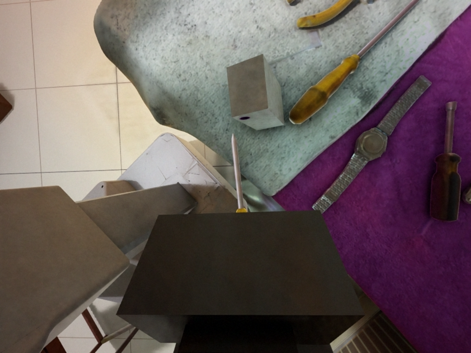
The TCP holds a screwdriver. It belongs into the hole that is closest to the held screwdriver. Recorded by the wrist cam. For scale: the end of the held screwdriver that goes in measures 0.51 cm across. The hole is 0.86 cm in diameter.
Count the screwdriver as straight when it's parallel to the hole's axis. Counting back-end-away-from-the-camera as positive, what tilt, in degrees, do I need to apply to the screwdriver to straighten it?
6 degrees
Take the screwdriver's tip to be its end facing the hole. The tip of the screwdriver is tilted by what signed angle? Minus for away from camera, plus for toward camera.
-6°
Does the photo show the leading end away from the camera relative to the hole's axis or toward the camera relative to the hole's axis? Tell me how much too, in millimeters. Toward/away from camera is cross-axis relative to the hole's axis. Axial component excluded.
Hard to tell from this view: somewhere between 9.0 mm toward and 5.0 mm away. A closer look or another angle would help.
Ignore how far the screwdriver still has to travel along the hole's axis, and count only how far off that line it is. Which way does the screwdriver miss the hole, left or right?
left
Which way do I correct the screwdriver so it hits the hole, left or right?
right
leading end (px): [233, 133]
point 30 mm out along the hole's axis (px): [247, 150]
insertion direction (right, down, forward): [-0.10, -0.99, -0.02]
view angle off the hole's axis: 74°
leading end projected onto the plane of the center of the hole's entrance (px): [231, 119]
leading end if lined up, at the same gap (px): [246, 132]
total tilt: 6°
